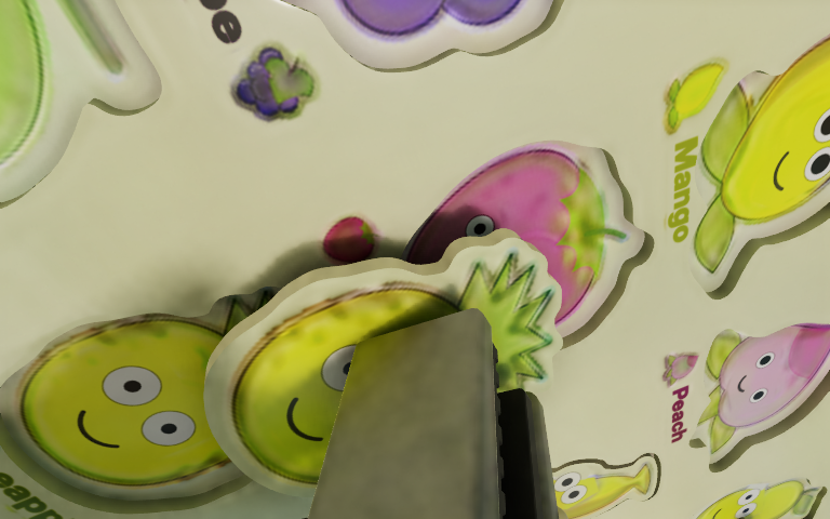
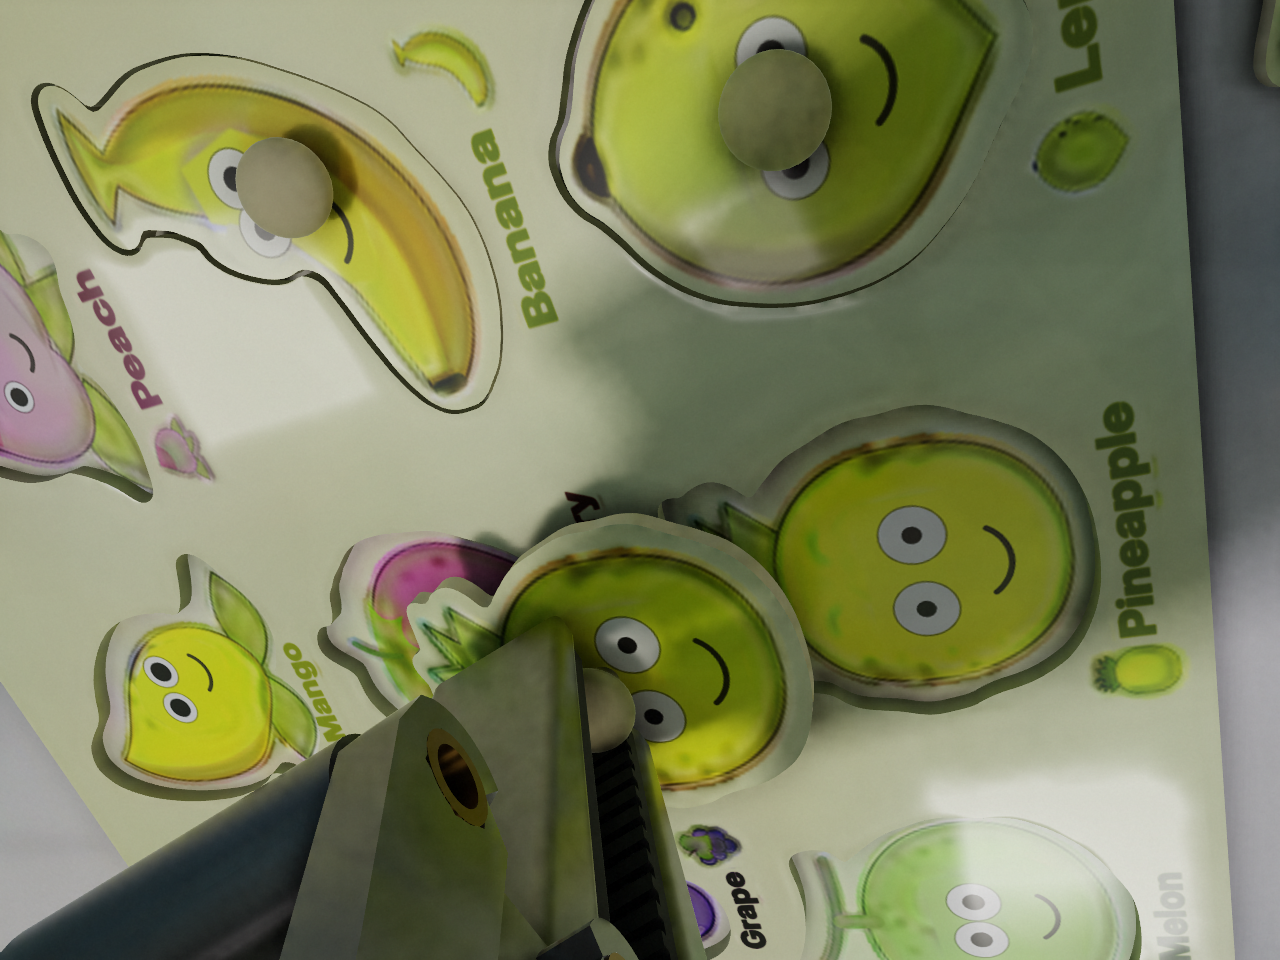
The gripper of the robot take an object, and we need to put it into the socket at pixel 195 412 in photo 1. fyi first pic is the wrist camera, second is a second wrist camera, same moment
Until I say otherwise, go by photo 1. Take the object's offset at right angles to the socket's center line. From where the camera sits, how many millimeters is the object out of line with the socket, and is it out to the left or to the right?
37 mm, to the right

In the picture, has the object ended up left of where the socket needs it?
No

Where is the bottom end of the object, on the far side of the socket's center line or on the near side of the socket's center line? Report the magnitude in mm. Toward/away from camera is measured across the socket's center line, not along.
16 mm to the near side

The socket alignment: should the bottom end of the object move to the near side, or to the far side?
far side

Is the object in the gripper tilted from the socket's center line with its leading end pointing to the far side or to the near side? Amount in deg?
0°

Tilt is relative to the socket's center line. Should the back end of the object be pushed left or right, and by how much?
Left, 2°

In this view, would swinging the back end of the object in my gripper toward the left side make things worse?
No
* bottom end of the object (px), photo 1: (396, 367)
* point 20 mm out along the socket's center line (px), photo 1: (180, 506)
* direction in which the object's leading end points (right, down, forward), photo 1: [-0.28, -0.49, 0.83]
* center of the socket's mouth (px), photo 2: (862, 580)
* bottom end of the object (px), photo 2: (605, 671)
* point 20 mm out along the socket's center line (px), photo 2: (865, 661)
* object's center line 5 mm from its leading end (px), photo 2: (595, 692)
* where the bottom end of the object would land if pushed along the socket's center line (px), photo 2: (621, 629)
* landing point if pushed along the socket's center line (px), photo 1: (384, 328)
